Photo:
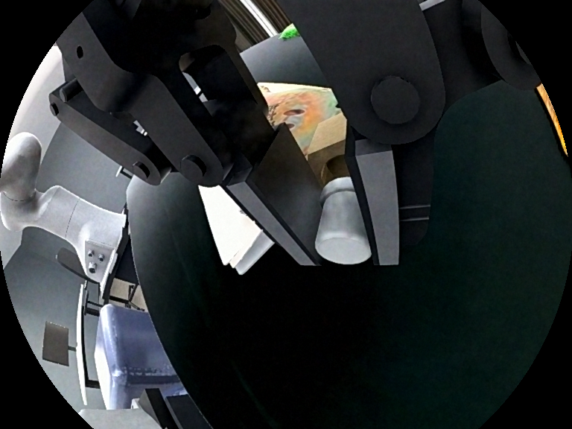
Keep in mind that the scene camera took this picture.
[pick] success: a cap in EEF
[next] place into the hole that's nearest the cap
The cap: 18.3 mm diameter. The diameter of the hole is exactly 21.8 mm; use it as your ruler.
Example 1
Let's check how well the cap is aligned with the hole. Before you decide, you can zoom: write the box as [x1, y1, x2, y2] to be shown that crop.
[270, 120, 460, 310]
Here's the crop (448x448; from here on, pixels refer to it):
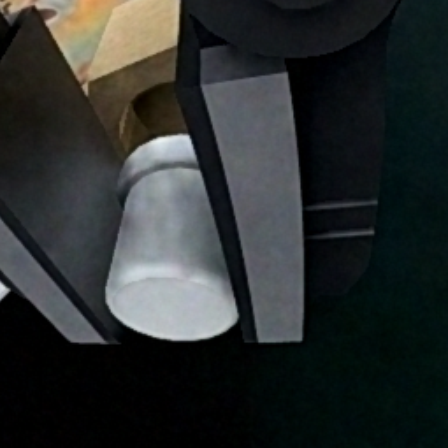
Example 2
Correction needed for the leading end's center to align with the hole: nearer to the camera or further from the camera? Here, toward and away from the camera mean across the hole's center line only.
Further
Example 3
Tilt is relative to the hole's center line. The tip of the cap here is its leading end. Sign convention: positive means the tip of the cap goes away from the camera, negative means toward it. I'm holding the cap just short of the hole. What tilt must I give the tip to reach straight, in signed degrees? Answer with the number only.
-2
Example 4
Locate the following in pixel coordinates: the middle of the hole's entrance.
[188, 138]
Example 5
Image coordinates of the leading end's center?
[187, 187]
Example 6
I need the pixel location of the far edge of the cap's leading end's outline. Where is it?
[181, 230]
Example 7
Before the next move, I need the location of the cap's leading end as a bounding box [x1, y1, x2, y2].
[120, 132, 256, 231]
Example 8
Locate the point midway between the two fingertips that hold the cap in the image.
[181, 247]
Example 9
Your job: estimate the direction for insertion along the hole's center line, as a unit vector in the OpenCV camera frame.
[0.29, -0.77, 0.56]
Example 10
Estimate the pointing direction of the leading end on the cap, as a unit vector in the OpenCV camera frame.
[0.28, -0.76, 0.59]
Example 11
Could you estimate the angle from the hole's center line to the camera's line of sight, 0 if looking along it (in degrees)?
41
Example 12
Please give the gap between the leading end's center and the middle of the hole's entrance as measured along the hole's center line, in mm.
13
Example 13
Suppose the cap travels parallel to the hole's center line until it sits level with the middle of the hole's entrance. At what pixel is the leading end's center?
[194, 125]
